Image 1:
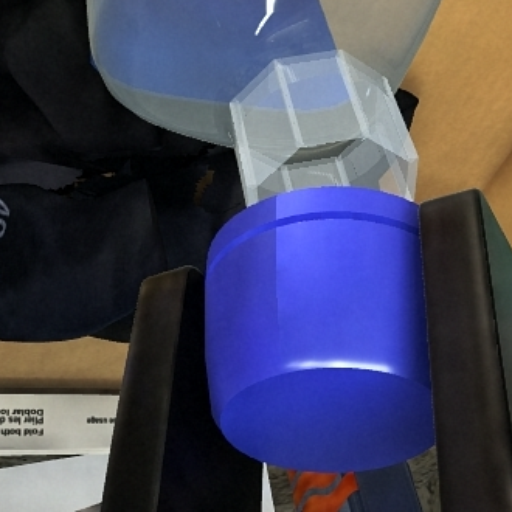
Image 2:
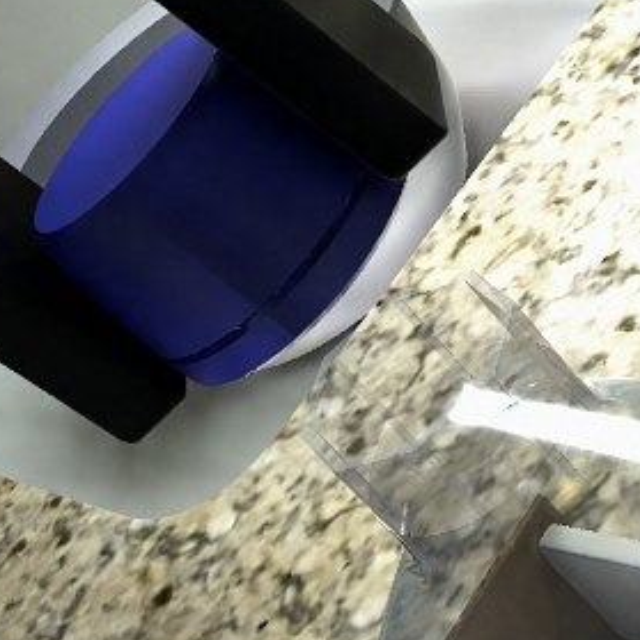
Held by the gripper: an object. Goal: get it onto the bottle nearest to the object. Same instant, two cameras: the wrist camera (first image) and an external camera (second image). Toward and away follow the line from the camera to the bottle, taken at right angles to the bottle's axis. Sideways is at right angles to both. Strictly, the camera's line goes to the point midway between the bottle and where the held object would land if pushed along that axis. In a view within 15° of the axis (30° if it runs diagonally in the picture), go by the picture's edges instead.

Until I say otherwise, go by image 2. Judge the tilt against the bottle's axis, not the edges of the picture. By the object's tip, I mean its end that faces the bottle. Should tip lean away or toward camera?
away
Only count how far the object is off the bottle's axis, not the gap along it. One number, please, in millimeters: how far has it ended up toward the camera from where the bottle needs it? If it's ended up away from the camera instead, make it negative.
-5.1 mm
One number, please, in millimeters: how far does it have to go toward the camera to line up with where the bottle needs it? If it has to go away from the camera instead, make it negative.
+5.1 mm
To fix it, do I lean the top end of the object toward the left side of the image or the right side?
Right side
